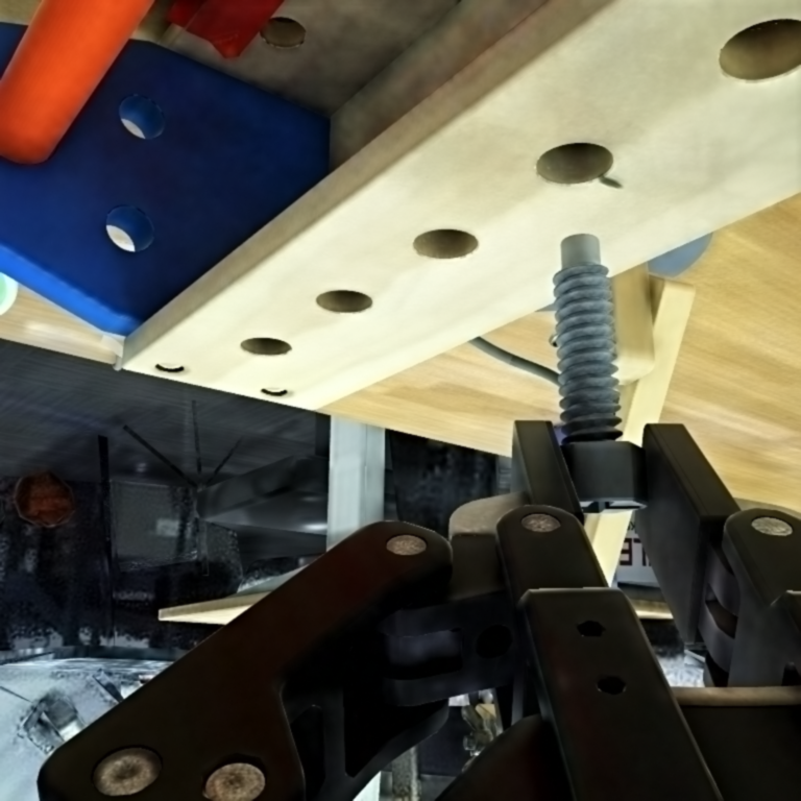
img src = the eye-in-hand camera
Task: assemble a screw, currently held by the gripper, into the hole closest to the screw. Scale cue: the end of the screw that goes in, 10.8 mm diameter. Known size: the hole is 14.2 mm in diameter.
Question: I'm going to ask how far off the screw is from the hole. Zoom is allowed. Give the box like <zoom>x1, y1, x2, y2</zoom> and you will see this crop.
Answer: <zoom>340, 80, 730, 470</zoom>
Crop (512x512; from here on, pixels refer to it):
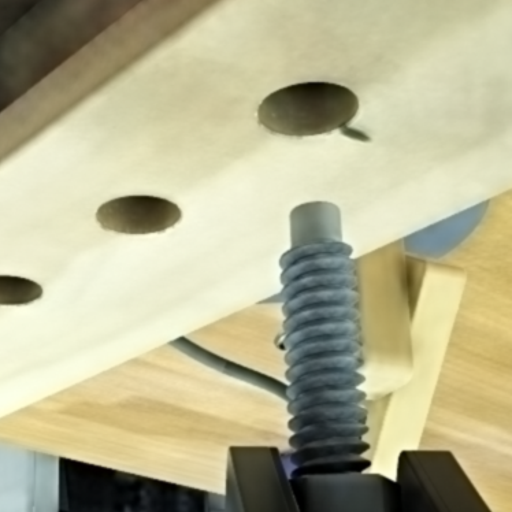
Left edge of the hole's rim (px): (257, 116)
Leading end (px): (314, 210)
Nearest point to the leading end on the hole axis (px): (312, 190)
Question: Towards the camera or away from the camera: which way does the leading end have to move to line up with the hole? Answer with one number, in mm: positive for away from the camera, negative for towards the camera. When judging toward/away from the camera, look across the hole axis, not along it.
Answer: -6
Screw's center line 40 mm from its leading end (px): (331, 479)
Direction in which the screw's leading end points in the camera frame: [-0.01, -0.97, 0.25]
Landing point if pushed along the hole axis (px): (310, 133)
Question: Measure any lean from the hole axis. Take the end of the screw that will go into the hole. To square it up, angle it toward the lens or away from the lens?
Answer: Away from the lens
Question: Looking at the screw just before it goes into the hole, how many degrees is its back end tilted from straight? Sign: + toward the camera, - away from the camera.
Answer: -4°
